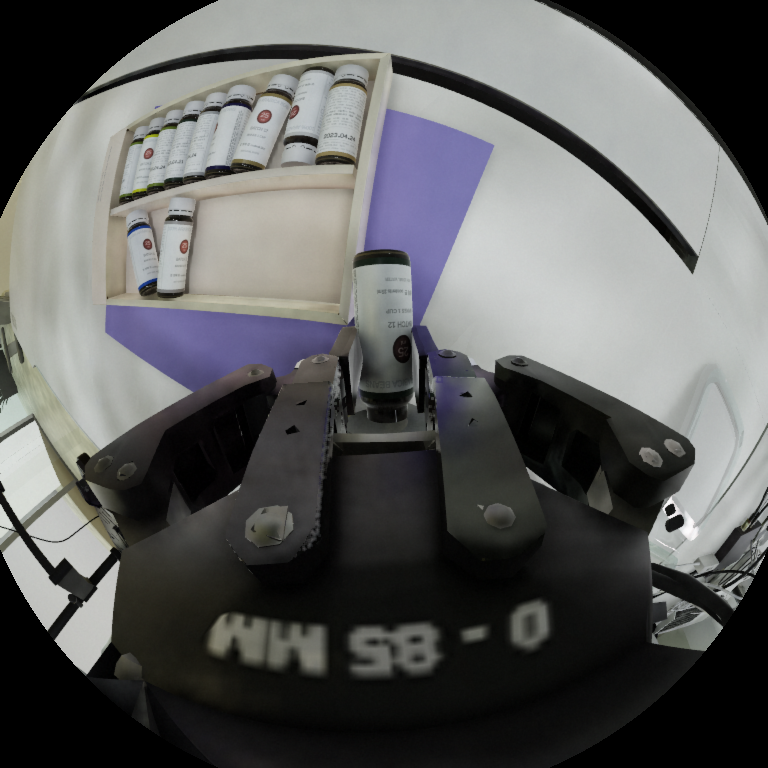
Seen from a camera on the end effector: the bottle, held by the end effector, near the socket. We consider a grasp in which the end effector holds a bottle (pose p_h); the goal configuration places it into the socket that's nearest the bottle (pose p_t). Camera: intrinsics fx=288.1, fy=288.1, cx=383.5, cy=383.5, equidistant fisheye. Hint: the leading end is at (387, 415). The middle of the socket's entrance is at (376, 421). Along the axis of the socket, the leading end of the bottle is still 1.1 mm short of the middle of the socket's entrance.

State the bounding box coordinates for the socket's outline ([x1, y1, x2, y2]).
[344, 408, 407, 438]
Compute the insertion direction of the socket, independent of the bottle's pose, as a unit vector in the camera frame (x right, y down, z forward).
[0.04, 0.94, 0.35]
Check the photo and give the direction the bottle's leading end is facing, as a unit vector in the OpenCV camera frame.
[0.04, 0.97, 0.25]
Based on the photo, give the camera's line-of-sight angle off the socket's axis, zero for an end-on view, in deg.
62
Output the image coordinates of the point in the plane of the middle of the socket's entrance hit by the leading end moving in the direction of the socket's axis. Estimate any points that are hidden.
(387, 417)
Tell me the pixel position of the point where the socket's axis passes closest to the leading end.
(376, 419)
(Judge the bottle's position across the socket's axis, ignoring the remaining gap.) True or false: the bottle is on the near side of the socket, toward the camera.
False
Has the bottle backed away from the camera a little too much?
Yes
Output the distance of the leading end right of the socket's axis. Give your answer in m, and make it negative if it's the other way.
0.0052
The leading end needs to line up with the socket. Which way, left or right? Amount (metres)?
0.0052 m left
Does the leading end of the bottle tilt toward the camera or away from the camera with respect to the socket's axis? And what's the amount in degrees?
6° toward
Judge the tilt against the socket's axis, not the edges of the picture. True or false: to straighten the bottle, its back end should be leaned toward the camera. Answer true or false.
true
